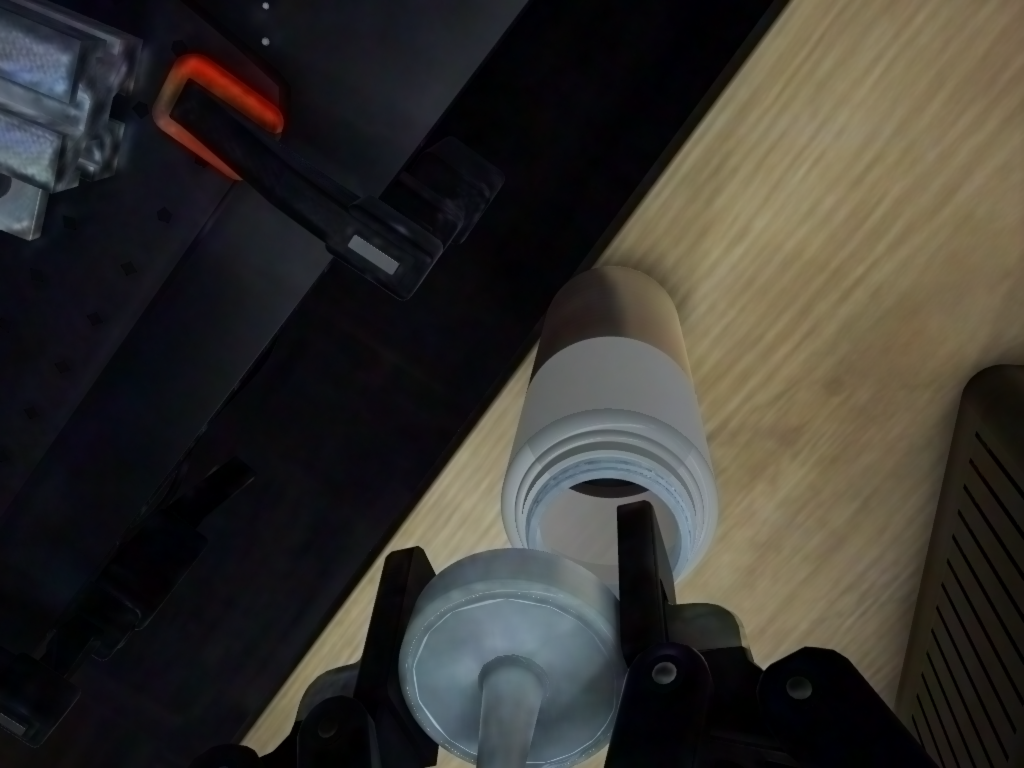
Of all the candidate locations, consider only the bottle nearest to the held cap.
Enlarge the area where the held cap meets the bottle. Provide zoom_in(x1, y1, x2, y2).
zoom_in(330, 268, 830, 768)
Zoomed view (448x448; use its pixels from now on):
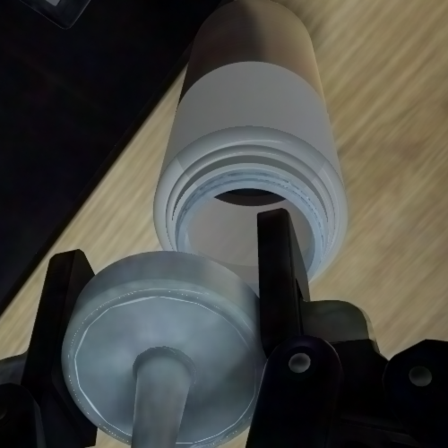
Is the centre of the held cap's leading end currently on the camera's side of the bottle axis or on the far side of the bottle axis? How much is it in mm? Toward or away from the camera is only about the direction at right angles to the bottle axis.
far side, 1.9 mm
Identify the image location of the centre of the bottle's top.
[249, 246]
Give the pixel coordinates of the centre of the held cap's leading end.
[170, 337]
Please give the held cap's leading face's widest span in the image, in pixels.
203 px
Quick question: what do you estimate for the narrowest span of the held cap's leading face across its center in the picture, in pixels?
166 px
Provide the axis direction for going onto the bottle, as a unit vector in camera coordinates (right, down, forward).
[0.11, -0.36, 0.93]
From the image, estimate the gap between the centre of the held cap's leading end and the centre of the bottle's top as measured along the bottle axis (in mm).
34.4 mm
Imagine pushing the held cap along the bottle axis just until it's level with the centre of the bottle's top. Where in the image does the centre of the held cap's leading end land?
[185, 247]
